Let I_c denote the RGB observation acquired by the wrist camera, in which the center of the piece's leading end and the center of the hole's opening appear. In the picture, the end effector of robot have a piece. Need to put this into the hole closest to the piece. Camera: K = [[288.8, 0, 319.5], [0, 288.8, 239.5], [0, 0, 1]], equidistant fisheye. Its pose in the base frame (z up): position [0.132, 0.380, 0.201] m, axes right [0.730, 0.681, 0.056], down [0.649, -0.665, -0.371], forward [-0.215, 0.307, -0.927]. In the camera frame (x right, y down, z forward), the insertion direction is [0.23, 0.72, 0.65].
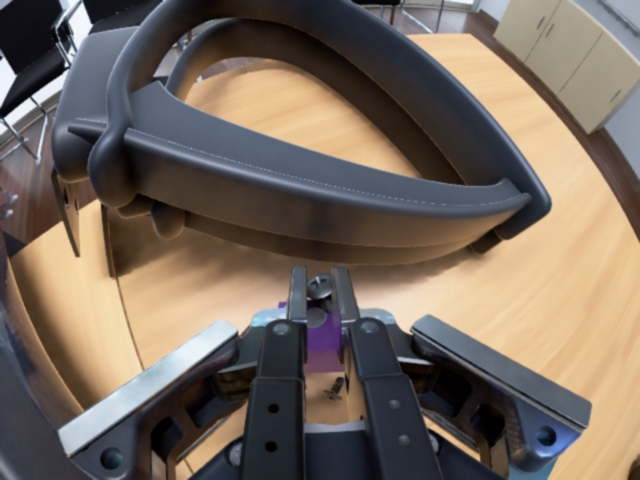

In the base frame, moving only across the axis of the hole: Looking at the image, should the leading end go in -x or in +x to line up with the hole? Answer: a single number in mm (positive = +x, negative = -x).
-3.5
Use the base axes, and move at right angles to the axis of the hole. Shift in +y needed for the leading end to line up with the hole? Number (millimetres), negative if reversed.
-7.0
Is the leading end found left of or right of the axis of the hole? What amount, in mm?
right, 7.9 mm
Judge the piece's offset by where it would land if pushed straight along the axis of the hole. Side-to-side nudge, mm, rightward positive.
-7.9 mm
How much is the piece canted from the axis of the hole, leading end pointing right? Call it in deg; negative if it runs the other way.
+1
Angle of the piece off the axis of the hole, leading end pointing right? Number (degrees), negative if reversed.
+1
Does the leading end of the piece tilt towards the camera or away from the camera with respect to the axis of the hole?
towards
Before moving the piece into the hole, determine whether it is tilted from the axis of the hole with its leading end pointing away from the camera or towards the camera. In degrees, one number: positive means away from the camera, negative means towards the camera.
-7
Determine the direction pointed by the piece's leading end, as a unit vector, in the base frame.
[0.58, -0.15, -0.80]
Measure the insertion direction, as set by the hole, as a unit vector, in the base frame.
[0.49, -0.12, -0.86]
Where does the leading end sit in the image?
(329, 308)
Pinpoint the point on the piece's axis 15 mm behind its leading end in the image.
(320, 287)
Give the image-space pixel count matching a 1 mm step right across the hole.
2.1
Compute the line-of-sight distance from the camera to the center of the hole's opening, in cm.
13.8 cm
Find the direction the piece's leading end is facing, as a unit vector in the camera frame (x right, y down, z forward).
[0.28, 0.78, 0.57]
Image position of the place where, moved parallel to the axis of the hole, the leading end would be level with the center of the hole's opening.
(330, 311)
